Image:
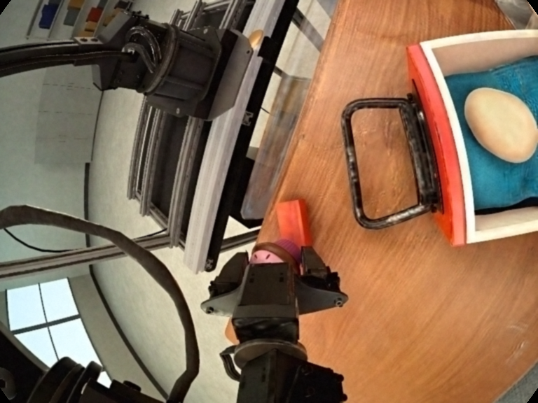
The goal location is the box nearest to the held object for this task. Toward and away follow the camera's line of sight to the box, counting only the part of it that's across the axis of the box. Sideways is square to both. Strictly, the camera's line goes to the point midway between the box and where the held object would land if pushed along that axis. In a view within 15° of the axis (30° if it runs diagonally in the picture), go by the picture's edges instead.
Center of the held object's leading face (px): [288, 251]
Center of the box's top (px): [293, 246]
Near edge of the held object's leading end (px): [299, 246]
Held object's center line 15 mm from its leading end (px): [281, 260]
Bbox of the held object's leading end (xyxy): [275, 238, 303, 263]
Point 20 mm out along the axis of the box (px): [283, 251]
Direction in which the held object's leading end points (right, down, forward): [0.55, -0.41, 0.72]
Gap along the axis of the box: 0.011 m
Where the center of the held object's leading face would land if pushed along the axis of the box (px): [294, 248]
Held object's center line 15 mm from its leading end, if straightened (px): [280, 255]
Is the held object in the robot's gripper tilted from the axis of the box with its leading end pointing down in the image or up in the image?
Up
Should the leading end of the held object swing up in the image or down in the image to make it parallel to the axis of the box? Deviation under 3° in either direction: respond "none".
Down
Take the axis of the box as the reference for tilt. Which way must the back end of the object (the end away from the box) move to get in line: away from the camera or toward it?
Toward it
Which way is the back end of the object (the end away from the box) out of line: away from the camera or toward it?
Away from the camera
